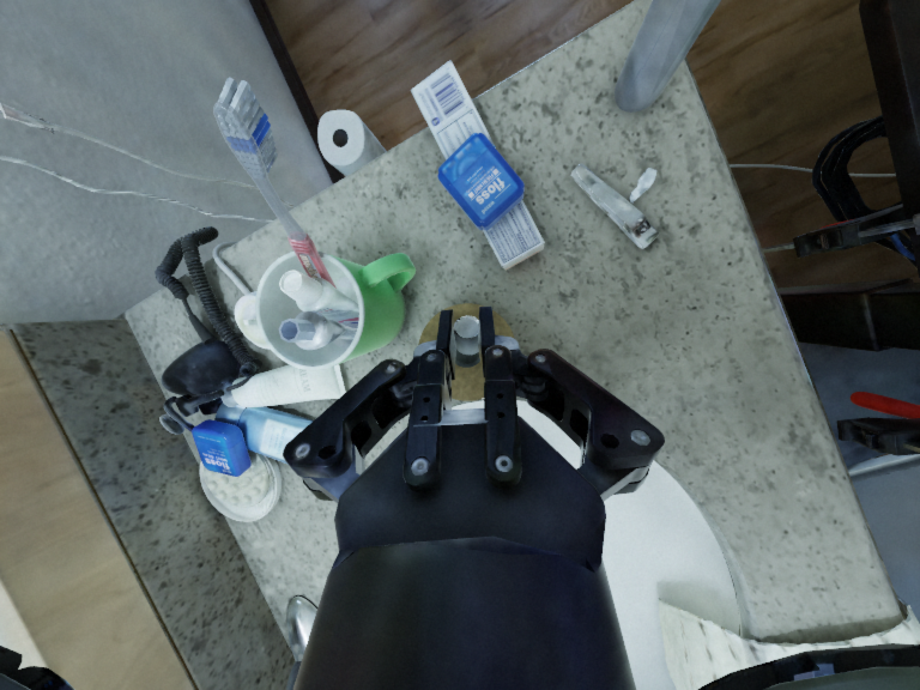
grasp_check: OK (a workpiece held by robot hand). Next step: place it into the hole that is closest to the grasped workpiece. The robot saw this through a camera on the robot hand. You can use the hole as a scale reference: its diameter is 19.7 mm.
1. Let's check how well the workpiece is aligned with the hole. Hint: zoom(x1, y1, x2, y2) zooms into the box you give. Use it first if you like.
zoom(420, 290, 540, 410)
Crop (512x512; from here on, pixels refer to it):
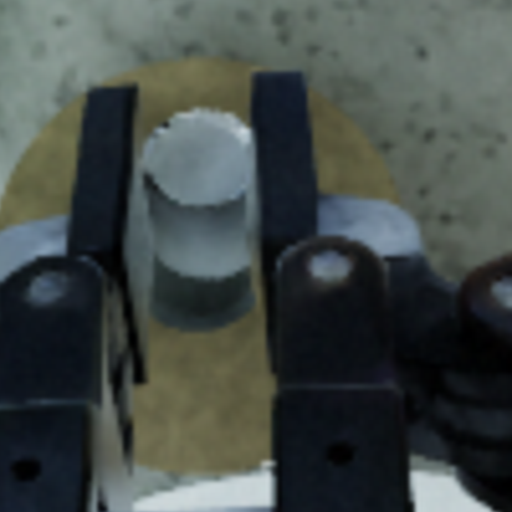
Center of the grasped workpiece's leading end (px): x=209, y=222
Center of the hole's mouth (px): x=197, y=259
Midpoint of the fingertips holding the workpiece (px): x=203, y=138
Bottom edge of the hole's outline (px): x=197, y=319
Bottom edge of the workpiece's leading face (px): x=209, y=282
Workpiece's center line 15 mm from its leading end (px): x=201, y=174
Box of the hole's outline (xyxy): [137, 200, 257, 318]
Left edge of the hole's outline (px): x=137, y=259
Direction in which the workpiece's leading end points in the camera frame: [0.10, 0.42, 0.90]
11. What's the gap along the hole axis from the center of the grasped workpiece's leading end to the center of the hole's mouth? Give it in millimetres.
Hard to tell from nearly end-on: about 9 to 32 mm. A look from the side would help.
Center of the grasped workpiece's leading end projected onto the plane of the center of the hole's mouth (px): x=215, y=256
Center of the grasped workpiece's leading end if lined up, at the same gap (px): x=189, y=225
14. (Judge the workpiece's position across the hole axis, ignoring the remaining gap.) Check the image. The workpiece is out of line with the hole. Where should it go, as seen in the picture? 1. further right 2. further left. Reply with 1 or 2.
2
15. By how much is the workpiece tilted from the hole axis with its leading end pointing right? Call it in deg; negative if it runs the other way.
2
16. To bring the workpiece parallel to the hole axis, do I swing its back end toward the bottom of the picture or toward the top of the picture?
Down
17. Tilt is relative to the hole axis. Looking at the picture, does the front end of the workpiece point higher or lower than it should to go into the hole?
lower
